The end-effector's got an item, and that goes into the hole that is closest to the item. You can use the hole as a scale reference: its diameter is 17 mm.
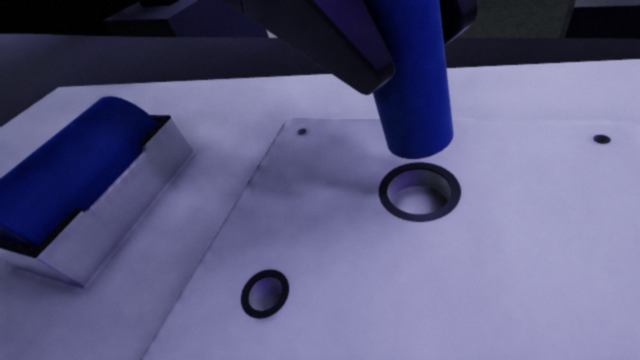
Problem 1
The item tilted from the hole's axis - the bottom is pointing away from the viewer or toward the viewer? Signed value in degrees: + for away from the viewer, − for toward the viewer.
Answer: -2.7
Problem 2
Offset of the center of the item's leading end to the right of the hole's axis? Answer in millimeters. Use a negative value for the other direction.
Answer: +0.5
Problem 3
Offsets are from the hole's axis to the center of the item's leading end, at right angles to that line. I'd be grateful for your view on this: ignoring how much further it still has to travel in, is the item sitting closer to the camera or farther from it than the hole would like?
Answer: farther
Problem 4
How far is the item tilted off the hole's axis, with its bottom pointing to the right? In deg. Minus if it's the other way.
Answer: +7.7
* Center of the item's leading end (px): (419, 139)
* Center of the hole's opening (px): (418, 189)
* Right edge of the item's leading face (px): (453, 133)
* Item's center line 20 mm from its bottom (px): (405, 66)
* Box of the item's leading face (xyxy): [387, 120, 453, 160]
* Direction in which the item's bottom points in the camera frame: [0.34, 0.70, 0.62]
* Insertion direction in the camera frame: [0.23, 0.68, 0.70]
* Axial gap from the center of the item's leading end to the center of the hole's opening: 15.3 mm
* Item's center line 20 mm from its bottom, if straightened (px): (418, 66)
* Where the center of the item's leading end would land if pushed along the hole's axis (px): (420, 179)
